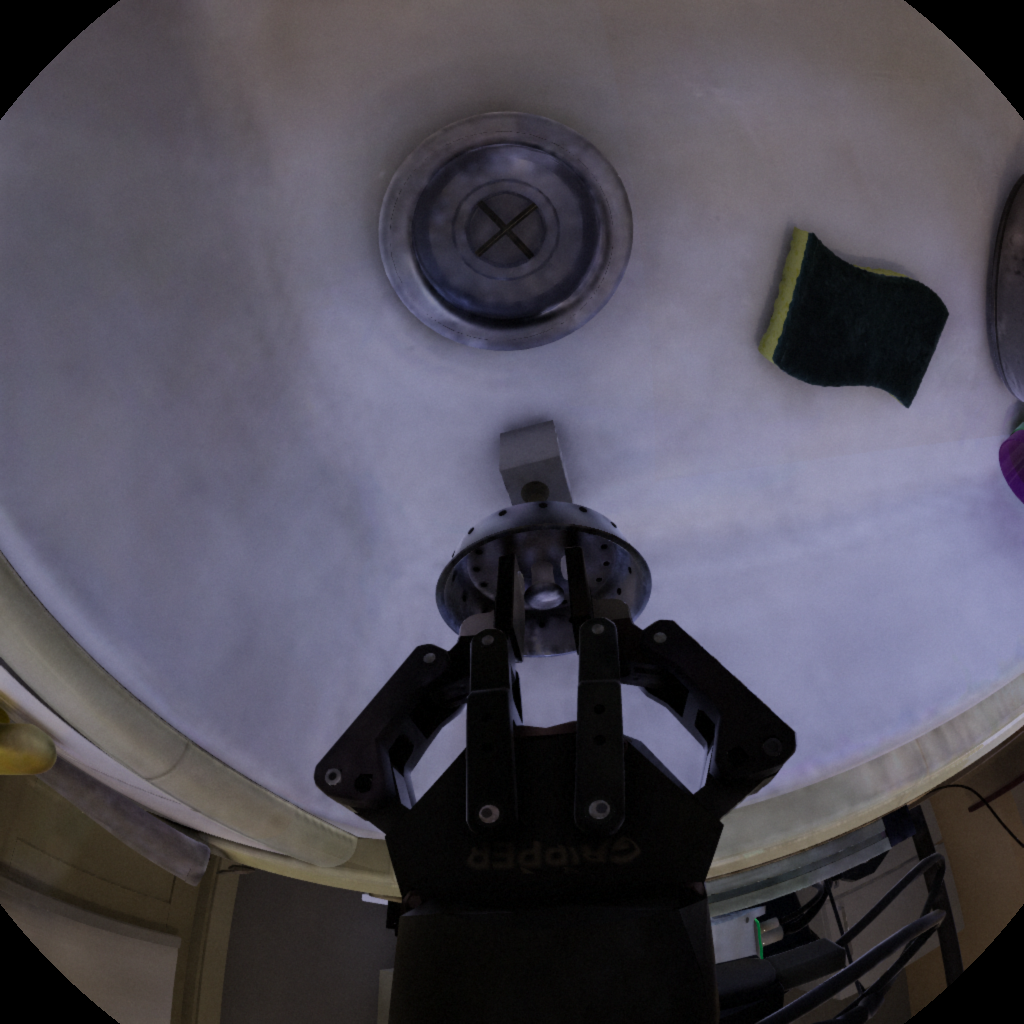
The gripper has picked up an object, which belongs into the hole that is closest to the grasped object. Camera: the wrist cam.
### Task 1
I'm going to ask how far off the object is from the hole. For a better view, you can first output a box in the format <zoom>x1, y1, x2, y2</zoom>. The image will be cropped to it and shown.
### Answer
<zoom>480, 470, 580, 570</zoom>
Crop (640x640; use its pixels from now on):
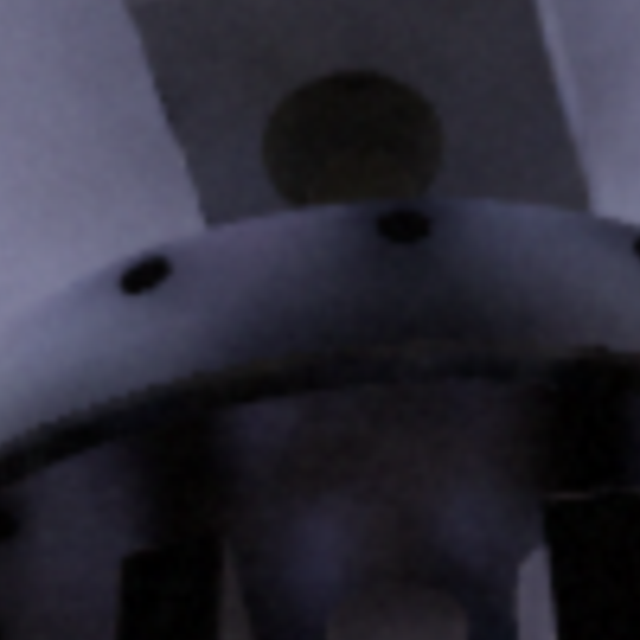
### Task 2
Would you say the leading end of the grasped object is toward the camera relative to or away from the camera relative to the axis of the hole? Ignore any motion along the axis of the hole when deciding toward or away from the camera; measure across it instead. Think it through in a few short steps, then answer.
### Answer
Leading end at [359, 181], hole at [353, 148]
Gap along the axis ≈ 1.5 mm
Pushed straight in, it lands at [358, 170]
Its miss has a component of 22.6 px away from the camera
Scale that way ≈ 10.91 px/mm
Offset = 22.6 / 10.91 = 2.1 mm
Answer: away
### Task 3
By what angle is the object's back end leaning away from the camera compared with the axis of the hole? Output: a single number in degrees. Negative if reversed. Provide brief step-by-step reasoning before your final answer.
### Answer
If it were straight, the object would be seen about 36° from end-on
It's seen about 40° from end-on
Its back end leans 40 - 36 = 4° away from the camera, so its leading end points toward the camera
Answer: 4
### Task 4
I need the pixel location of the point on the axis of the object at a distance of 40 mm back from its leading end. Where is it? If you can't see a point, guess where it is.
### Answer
[393, 584]
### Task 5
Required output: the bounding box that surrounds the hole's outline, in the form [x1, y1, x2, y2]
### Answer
[261, 72, 444, 221]
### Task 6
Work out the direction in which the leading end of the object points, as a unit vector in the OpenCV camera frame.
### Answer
[-0.01, -0.66, 0.75]
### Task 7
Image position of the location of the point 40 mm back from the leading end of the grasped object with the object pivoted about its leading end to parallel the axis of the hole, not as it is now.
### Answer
[392, 557]
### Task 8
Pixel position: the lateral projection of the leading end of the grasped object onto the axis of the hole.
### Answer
[354, 159]
